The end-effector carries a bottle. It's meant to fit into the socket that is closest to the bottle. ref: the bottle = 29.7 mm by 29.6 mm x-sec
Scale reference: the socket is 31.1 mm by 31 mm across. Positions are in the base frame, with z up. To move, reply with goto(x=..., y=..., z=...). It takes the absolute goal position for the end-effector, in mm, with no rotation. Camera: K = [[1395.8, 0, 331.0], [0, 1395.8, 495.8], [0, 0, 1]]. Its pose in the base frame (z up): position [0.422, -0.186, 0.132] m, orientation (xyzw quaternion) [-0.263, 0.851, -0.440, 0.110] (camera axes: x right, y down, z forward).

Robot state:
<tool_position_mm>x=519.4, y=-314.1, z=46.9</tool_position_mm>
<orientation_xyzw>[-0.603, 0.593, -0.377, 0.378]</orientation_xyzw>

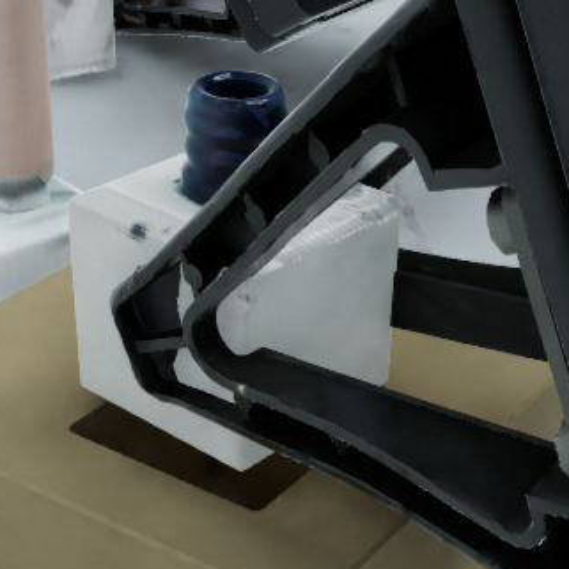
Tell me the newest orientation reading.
[-0.603, 0.593, -0.377, 0.378]
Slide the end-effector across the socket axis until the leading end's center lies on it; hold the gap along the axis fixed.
goto(x=518.5, y=-311.8, z=46.9)
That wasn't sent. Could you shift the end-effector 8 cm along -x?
goto(x=439.4, y=-314.1, z=46.9)
